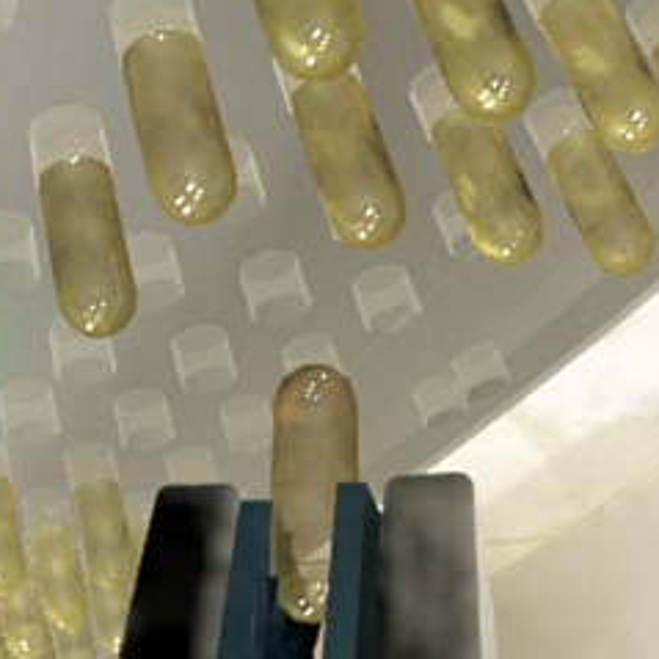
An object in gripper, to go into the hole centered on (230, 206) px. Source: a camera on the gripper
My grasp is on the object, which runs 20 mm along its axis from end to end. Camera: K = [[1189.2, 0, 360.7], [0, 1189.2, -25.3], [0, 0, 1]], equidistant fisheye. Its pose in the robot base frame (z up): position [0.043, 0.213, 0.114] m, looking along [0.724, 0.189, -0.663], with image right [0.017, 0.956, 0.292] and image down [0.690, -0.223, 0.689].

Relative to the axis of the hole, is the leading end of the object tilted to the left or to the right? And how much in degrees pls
16° right
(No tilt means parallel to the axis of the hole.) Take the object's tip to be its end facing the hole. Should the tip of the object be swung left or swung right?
It should be swung left.
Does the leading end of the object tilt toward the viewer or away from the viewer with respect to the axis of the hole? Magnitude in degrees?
3° away
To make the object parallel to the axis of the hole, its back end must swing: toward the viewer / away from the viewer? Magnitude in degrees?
3° away
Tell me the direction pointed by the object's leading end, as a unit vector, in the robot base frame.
[0.03, 0.27, -0.96]
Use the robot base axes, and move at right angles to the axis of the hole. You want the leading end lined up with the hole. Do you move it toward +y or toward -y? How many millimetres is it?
2 mm -y
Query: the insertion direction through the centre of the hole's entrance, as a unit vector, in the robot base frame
[0.00, 0.00, -1.00]
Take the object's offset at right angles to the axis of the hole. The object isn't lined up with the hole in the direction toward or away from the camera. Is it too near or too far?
Too near
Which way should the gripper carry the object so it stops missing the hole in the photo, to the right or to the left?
It should carry it to the left.
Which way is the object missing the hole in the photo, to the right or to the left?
It's missing it to the right.
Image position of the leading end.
[315, 367]
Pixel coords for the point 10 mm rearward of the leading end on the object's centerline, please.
[315, 493]
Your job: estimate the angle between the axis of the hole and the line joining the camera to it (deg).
57
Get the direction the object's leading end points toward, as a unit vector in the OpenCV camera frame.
[-0.02, -0.71, 0.71]
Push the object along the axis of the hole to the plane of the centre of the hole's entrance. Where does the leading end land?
[247, 147]
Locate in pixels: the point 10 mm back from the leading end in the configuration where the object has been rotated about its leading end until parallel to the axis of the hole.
[355, 488]
